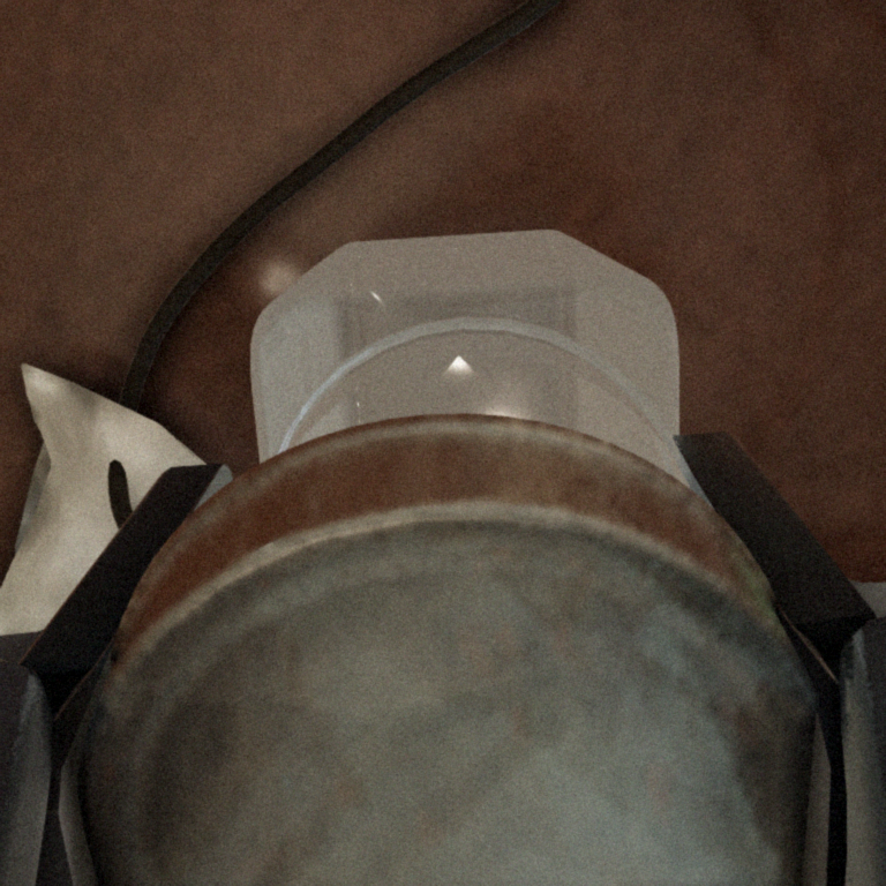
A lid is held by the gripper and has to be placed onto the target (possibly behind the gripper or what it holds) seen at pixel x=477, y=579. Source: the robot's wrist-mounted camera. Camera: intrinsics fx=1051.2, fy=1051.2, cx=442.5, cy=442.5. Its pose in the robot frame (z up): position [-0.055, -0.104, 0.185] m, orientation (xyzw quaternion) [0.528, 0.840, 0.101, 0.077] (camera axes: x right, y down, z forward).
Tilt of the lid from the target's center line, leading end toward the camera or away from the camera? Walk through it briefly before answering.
Leading end at (451, 718)
10 mm back along its center line: (454, 833)
If it were straight, that would be at (448, 806)
The difference has a component of 29.0 px away from the camera
At about 15.11 px/mm, that's 29.0 / 15.11 = 1.9 mm
Its back end leans asin(1.9 / 10) = 11° that way, so its leading end points toward the camera
So: Toward
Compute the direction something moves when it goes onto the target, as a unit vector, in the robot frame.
[0.00, 0.00, -1.00]
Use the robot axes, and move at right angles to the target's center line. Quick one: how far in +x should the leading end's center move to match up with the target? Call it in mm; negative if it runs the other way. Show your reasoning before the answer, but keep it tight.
Move right ≈ 1.8 mm, along [-0.43, 0.90, 0.00]
Move away from the camera ≈ -4.0 mm, along [0.90, 0.43, 0.00]
x: 1.8 × -0.43 + -4.0 × 0.9 = -4.4 mm
So: -4.4
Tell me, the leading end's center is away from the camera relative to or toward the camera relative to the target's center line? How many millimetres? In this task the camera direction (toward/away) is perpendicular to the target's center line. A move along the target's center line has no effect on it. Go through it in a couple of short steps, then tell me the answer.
Leading end at (451, 718), target at (477, 579)
Gap along the axis ≈ 14.8 mm
Pushed straight on, it lands at (454, 626)
Its miss has a component of 46.5 px away from the camera
Scale that way ≈ 11.6 px/mm
Offset = 46.5 / 11.6 = 4.0 mm
So: 4.0 mm away
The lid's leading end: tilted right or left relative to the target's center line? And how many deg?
2° left
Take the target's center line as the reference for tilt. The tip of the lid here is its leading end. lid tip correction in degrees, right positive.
2
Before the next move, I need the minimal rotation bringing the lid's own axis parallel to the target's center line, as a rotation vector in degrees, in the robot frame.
[7, -9, 0]
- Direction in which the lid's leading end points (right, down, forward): [-0.01, -0.43, 0.90]
